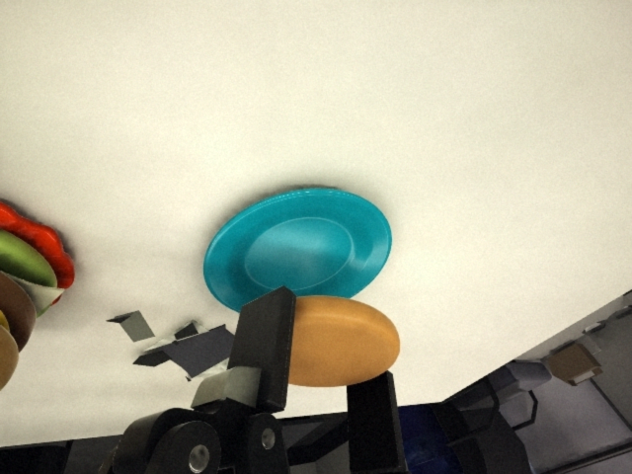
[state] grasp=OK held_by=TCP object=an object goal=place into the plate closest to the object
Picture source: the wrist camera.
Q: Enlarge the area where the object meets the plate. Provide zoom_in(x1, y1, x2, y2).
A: zoom_in(170, 90, 500, 420)
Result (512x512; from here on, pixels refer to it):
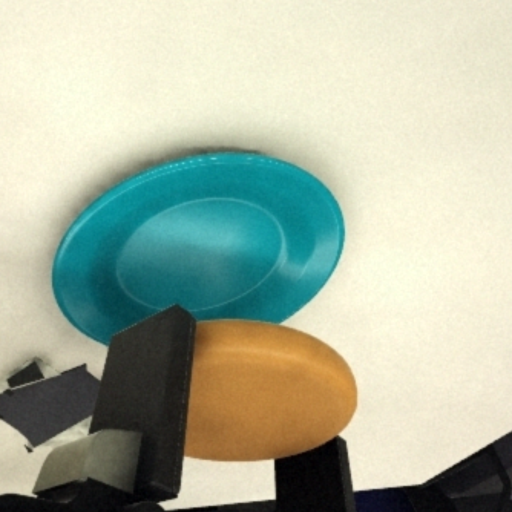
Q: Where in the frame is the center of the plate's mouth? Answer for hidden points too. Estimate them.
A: (206, 275)
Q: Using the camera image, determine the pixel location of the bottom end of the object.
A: (233, 382)
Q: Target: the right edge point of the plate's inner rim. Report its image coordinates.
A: (332, 240)
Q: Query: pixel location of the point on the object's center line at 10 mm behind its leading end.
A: (232, 417)
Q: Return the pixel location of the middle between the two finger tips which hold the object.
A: (240, 380)
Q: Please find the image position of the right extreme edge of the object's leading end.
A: (350, 376)
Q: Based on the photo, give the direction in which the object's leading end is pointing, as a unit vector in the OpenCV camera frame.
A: [0.02, -0.70, 0.72]
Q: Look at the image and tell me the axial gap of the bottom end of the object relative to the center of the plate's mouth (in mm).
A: 42.5 mm
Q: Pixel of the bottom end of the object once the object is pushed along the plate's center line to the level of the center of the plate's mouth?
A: (202, 268)
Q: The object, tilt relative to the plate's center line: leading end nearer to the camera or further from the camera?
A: further
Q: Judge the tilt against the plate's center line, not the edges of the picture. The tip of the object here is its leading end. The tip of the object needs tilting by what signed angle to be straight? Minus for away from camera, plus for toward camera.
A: +3.6°
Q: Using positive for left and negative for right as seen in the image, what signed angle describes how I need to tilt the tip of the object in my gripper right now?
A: 14.1°
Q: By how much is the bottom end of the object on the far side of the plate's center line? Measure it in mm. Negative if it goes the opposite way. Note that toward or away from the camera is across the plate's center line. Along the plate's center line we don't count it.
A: -4.2
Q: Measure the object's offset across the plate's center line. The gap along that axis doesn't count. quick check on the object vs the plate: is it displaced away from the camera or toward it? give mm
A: toward the camera, 4.2 mm
